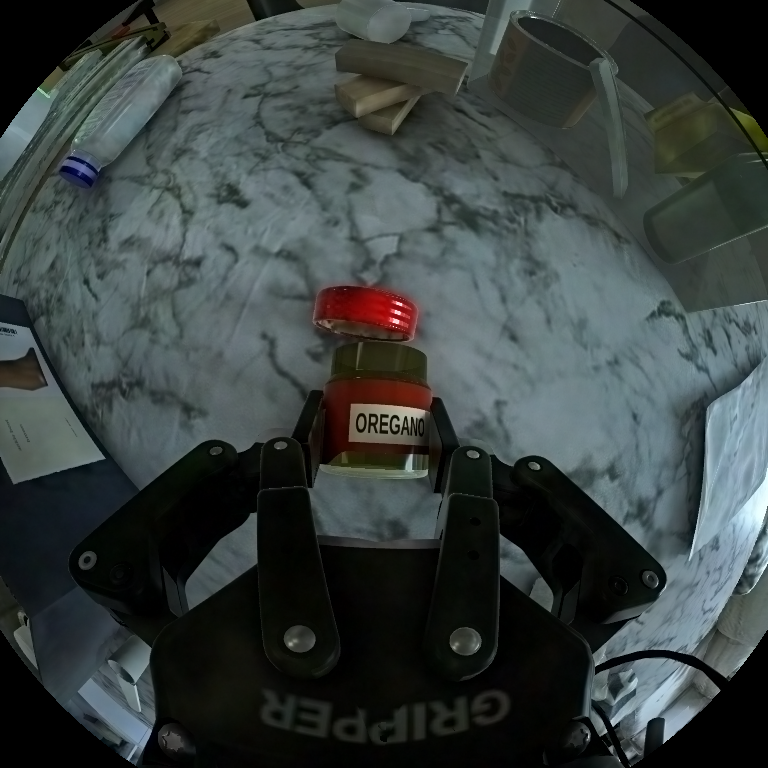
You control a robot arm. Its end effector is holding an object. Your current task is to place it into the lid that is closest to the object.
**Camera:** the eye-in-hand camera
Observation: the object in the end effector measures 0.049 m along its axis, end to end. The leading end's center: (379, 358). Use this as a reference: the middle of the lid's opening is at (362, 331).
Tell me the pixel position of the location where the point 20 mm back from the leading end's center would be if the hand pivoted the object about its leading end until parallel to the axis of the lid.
(372, 404)

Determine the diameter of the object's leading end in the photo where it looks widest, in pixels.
94

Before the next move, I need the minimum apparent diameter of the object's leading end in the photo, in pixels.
29

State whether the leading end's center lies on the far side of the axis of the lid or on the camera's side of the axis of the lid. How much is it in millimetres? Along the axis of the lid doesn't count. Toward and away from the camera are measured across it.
Unclear from this view: probably between 10.0 mm to the camera's side and 2.0 mm to the far side. A closer look or another angle would help.

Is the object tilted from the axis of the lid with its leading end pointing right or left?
left

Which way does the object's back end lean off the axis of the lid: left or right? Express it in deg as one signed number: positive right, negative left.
5

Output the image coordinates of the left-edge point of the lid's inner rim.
(316, 324)

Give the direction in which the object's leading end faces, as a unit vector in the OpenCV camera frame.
[0.04, -0.97, 0.23]

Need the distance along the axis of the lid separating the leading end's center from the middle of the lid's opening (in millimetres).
10.1

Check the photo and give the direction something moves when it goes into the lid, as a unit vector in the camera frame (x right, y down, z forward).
[0.16, -0.99, 0.01]

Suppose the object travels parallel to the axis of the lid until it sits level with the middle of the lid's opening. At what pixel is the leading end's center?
(383, 334)

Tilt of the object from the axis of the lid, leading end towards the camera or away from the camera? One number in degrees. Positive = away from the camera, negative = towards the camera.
13
